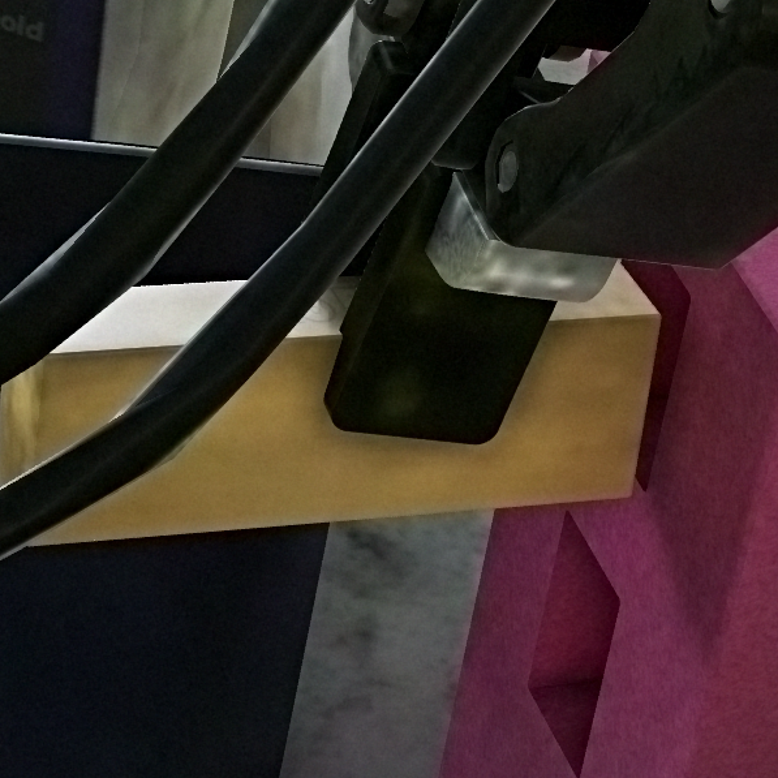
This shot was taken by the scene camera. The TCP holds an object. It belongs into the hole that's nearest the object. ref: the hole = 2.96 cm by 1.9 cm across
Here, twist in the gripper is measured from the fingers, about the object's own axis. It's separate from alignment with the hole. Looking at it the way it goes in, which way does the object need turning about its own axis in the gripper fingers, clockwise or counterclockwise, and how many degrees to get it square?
8° clockwise
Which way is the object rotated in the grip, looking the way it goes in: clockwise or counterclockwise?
counterclockwise
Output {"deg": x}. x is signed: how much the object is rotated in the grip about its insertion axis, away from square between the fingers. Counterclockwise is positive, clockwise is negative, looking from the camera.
{"deg": 8}
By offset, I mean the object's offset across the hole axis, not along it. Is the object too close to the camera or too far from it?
Too close
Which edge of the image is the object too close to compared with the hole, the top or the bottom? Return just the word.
bottom
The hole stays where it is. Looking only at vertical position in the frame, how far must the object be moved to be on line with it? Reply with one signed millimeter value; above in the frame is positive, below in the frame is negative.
+3.1 mm
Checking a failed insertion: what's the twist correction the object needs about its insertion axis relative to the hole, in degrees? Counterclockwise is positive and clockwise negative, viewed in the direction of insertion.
-6°
